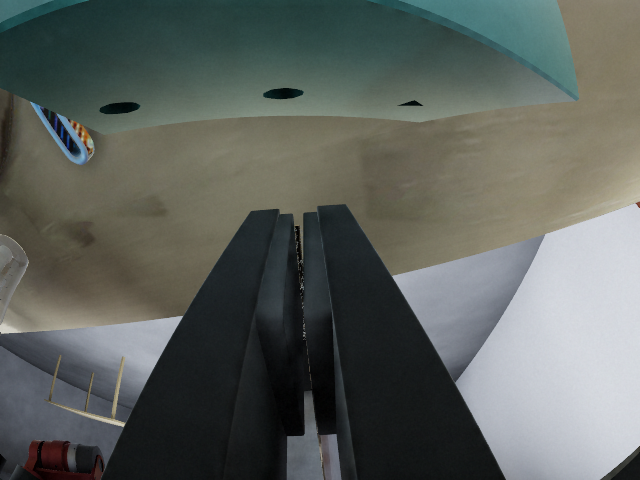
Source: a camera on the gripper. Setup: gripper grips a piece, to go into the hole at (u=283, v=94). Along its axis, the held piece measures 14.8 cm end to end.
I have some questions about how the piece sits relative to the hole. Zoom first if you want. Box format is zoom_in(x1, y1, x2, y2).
zoom_in(100, 80, 400, 380)
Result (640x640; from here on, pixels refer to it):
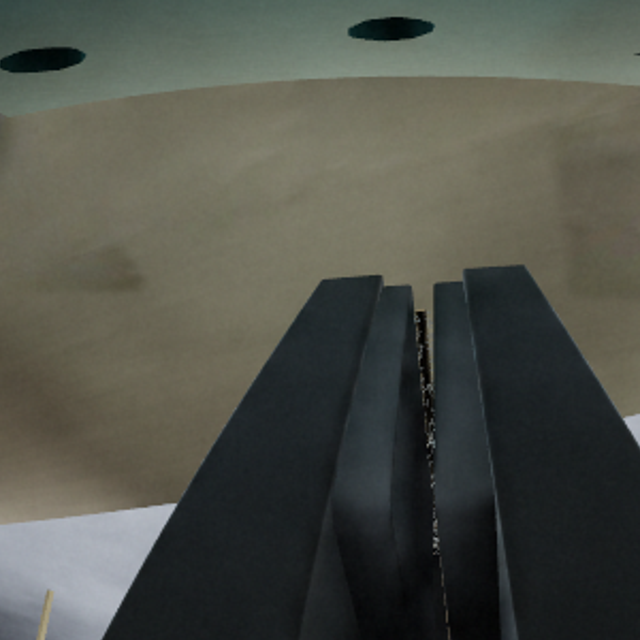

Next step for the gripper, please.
Swing the piece's tail end 5° towards the camera, pivoting on its leading end. Shift the piece 1.0 mm left and 11.8 mm towards the camera. Then slide it straight in.

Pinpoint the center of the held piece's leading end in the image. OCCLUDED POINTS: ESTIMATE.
(420, 310)

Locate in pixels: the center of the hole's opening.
(391, 29)

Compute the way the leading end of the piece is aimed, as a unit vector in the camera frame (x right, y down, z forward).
[-0.06, -0.94, -0.32]

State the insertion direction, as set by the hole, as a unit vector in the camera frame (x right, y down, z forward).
[-0.06, -0.97, -0.23]

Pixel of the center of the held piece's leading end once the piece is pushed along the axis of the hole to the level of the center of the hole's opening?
(403, 59)

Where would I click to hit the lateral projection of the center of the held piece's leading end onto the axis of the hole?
(411, 335)
